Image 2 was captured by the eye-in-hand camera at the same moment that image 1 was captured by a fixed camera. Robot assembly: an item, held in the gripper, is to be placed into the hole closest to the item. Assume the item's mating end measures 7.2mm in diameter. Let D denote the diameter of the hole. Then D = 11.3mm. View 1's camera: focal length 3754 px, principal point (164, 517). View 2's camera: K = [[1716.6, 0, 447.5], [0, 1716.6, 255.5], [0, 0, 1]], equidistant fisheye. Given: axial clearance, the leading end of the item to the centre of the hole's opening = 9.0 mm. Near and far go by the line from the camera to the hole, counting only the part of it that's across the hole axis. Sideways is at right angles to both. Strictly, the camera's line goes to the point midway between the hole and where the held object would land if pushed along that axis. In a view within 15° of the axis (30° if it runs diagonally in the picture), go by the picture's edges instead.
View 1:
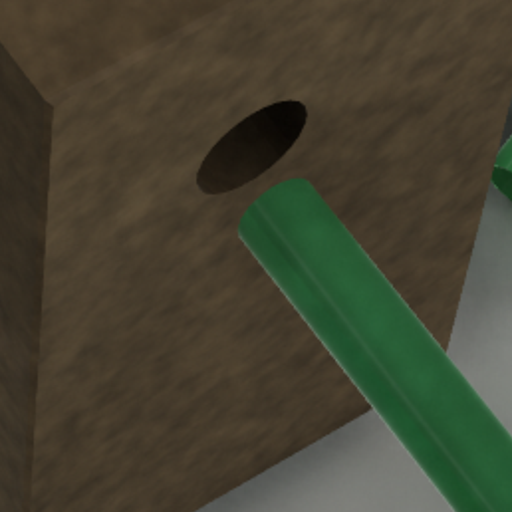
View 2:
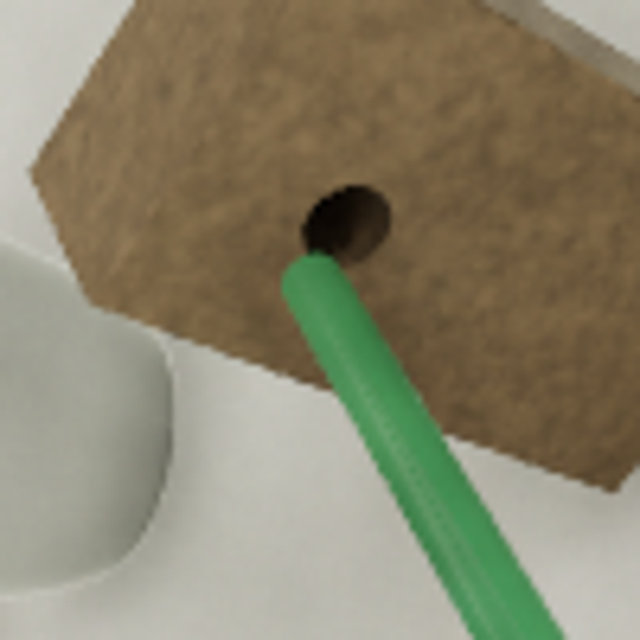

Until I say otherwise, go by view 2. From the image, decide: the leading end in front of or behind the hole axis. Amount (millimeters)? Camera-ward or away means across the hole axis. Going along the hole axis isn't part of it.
in front, 3.8 mm
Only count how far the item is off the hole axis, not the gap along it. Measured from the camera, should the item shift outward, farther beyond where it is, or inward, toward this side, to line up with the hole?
Outward
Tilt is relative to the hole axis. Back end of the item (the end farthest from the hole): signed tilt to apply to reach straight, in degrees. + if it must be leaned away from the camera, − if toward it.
2°
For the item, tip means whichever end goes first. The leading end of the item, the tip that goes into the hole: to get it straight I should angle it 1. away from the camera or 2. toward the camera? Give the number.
2
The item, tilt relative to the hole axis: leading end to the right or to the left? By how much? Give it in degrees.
right, 2 degrees
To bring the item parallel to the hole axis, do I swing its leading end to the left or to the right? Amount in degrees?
left, 2 degrees
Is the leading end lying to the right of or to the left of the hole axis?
left
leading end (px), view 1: (274, 209)
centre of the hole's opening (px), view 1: (251, 147)
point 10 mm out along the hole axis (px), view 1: (319, 234)
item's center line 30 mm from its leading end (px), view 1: (487, 479)
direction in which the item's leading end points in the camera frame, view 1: [-0.55, -0.74, 0.40]
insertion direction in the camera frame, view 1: [-0.56, -0.75, 0.35]
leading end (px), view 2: (311, 281)
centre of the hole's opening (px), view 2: (347, 227)
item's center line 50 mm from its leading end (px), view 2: (480, 572)
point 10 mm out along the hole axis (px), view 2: (380, 271)
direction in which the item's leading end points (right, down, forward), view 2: [-0.37, -0.52, 0.78]
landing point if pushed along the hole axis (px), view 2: (284, 239)
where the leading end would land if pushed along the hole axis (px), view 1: (212, 130)
